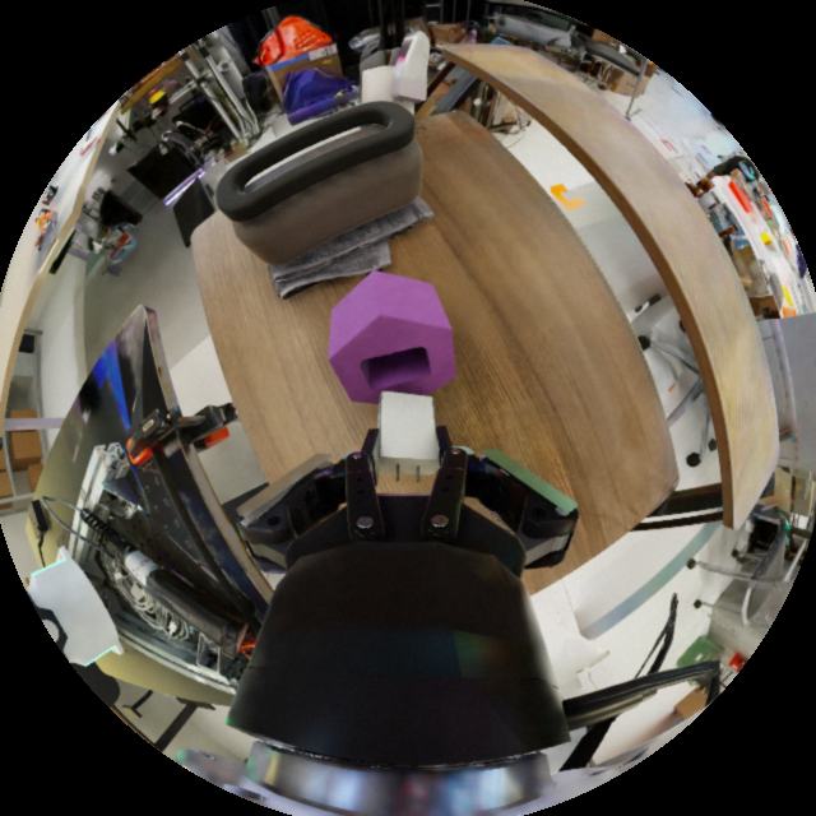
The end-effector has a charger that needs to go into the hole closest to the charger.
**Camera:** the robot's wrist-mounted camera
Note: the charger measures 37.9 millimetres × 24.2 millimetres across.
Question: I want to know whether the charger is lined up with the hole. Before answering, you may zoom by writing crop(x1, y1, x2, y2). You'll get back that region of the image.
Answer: crop(270, 310, 490, 530)
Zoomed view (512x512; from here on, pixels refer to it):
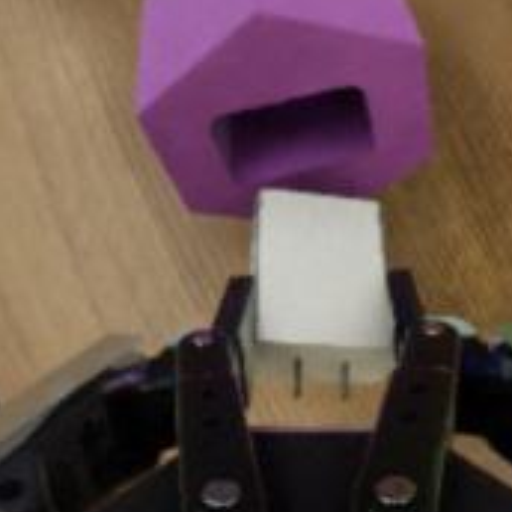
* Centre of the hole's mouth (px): (295, 137)
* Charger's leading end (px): (317, 217)
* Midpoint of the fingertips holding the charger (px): (324, 304)
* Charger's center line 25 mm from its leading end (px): (318, 288)
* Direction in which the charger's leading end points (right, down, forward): [-0.01, -0.80, 0.59]
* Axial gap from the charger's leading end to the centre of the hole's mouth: 7.1 mm
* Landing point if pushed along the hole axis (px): (314, 199)

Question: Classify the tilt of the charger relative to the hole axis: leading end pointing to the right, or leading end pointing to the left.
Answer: Right

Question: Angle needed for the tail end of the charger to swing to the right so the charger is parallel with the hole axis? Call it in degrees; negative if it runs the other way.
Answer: 8

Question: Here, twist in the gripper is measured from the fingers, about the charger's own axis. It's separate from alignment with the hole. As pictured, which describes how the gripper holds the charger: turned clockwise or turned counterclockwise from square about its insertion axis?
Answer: It's held turned clockwise from square.

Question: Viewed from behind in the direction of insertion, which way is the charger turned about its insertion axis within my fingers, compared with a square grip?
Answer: Clockwise

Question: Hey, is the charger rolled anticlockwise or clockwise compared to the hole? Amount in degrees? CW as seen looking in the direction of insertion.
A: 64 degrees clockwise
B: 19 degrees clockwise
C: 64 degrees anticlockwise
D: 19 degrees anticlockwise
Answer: B

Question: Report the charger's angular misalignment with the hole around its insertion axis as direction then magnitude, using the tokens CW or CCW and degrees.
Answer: CW 19

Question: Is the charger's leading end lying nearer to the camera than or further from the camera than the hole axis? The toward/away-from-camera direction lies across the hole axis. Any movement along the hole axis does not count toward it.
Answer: Further

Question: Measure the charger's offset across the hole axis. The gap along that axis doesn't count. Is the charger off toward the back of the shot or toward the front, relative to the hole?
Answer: Toward the back
